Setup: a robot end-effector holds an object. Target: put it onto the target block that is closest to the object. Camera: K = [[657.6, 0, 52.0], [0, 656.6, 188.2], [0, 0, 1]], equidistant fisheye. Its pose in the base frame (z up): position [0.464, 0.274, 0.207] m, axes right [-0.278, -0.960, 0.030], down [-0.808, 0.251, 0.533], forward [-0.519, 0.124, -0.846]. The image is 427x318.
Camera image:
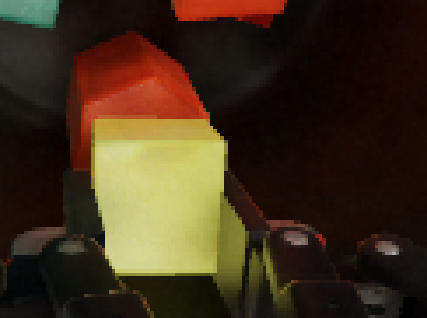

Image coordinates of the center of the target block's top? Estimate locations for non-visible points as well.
[141, 145]
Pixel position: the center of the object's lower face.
[148, 177]
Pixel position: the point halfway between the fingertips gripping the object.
[147, 202]
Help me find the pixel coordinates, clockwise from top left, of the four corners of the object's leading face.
[92, 117], [206, 117], [201, 234], [92, 234]
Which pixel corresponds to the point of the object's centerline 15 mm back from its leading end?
[153, 193]
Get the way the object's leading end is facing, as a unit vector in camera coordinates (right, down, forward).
[0.06, -0.29, 0.96]
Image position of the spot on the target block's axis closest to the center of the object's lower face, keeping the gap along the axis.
[148, 168]
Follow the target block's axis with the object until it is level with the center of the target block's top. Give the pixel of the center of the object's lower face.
[141, 153]
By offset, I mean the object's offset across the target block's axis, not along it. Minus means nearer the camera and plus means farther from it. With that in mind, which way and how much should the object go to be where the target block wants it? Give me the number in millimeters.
-2.7 mm
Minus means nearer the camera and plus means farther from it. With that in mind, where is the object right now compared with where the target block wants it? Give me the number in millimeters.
+2.7 mm
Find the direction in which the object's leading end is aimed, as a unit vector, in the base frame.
[-0.28, -0.01, -0.96]
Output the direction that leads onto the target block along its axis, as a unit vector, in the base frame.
[0.00, 0.00, -1.00]
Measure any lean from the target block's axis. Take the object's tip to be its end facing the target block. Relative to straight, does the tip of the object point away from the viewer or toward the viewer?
away
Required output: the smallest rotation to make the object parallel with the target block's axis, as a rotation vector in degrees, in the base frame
[1, -16, 0]
